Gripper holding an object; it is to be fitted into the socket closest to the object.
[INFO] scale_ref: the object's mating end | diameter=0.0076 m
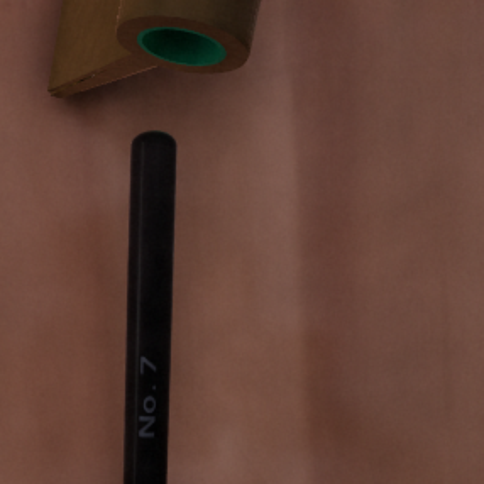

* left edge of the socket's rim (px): (141, 39)
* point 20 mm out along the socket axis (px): (153, 183)
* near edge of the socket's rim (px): (185, 31)
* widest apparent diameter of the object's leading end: 45 px
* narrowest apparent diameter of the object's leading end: 7 px
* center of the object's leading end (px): (154, 130)
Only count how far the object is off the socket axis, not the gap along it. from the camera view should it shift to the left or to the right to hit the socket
to the right
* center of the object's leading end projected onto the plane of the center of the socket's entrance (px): (171, 46)
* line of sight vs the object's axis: 81.4°
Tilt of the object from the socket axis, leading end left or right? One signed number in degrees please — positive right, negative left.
-10.3
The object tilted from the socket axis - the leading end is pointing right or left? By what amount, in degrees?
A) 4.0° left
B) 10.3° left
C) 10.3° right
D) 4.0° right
B
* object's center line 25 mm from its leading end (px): (149, 294)
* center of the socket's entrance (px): (181, 47)
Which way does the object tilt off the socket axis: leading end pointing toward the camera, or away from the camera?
toward
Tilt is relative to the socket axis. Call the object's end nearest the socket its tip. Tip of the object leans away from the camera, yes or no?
No
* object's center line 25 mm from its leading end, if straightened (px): (122, 292)
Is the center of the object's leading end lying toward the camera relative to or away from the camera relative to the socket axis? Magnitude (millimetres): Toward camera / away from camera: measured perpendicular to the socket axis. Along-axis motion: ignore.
0.2 mm away
